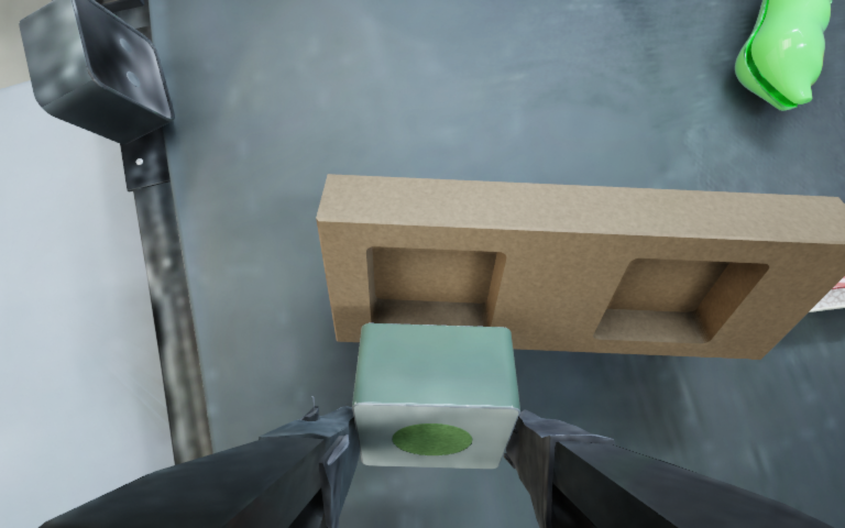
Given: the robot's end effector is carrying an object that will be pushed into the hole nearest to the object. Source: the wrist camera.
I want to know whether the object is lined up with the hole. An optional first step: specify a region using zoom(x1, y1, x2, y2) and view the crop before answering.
zoom(210, 198, 540, 528)
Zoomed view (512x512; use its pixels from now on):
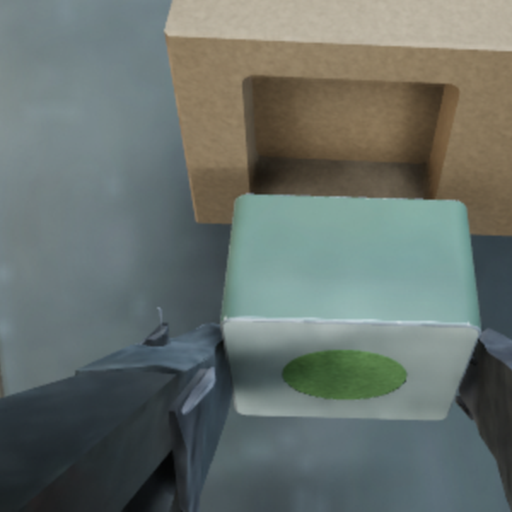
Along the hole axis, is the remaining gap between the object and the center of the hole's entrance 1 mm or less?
No
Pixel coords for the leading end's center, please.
[346, 256]
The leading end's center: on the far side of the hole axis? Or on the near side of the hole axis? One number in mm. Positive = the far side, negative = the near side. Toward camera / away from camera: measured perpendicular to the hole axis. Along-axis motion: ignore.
3.6
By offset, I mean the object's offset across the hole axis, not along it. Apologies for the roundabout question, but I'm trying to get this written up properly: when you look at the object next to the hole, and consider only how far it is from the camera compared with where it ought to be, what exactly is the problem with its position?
It's too far from the camera
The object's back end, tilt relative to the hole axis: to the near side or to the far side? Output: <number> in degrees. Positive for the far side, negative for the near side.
1
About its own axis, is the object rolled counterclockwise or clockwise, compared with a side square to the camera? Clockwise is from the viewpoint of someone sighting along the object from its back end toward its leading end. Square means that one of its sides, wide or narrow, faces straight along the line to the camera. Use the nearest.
Clockwise
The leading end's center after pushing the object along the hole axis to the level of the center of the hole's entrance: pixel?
[347, 161]
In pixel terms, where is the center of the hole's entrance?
[346, 150]
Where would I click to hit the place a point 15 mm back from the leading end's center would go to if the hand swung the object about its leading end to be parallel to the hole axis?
[345, 336]
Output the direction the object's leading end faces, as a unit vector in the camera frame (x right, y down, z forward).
[0.02, -0.74, 0.67]
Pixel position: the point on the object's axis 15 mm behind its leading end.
[346, 337]
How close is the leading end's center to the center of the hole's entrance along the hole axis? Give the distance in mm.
21.3 mm
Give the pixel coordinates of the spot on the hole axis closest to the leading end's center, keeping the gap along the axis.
[344, 245]
